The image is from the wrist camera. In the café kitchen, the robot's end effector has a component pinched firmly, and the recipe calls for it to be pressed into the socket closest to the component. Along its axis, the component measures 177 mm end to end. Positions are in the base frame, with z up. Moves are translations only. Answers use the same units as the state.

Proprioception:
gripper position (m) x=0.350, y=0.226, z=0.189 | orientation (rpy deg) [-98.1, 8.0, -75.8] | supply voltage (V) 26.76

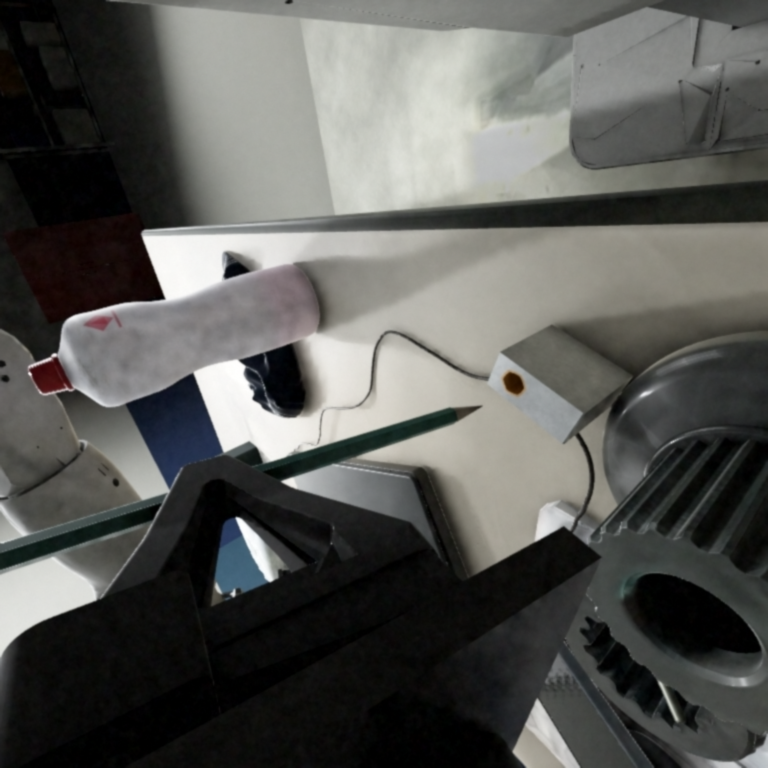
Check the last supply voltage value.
26.76 V
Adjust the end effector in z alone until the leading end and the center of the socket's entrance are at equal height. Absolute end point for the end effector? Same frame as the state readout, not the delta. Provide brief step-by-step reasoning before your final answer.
Now at x=0.350, y=0.226, z=0.189
Move by x=0.000, y=0.000, z=-0.032
x: 0.350 + 0.000 = 0.350
y: 0.226 + 0.000 = 0.226
z: 0.189 - 0.032 = 0.157
Answer: x=0.350, y=0.226, z=0.157
